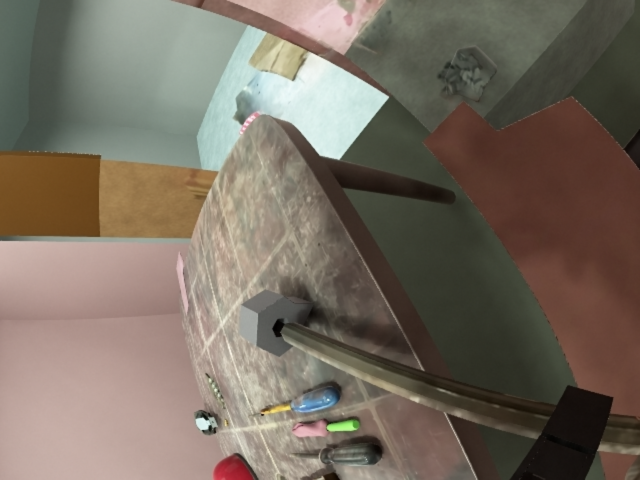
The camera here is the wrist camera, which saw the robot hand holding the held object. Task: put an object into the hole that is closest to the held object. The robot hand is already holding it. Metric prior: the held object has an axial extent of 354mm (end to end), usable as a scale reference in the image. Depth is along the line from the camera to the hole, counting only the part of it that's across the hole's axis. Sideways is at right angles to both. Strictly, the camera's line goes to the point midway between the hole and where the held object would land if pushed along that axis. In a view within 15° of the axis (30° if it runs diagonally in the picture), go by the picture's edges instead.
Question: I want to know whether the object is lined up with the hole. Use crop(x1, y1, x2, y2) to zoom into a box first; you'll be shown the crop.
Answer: crop(250, 280, 350, 380)
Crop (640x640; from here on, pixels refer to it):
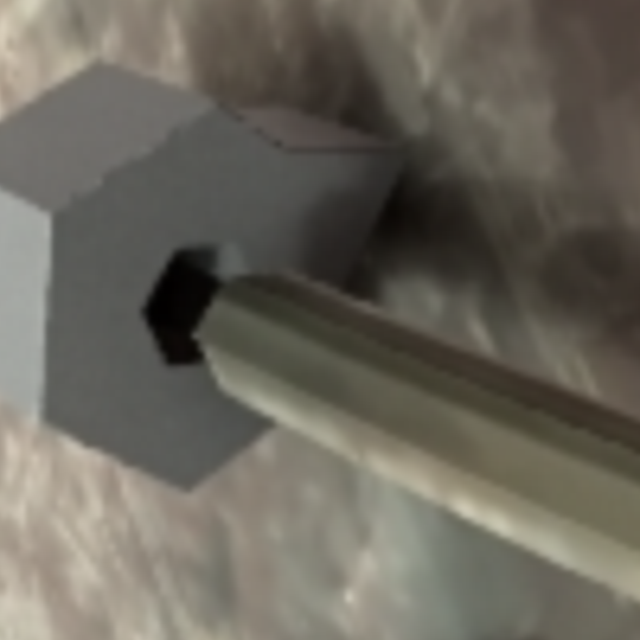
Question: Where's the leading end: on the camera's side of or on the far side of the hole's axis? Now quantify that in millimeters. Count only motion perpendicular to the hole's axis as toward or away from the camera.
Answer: 2 mm to the far side
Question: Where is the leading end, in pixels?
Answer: (246, 325)
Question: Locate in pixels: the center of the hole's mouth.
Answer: (201, 305)
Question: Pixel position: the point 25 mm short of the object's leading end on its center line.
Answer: (345, 373)
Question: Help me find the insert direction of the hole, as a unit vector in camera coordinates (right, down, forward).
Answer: [-0.66, -0.04, 0.75]
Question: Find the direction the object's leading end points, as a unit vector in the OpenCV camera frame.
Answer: [-0.67, -0.04, 0.74]
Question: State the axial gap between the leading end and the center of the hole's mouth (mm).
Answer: 10
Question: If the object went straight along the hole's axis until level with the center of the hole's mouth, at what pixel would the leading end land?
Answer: (210, 307)
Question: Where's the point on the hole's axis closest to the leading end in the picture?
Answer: (238, 323)
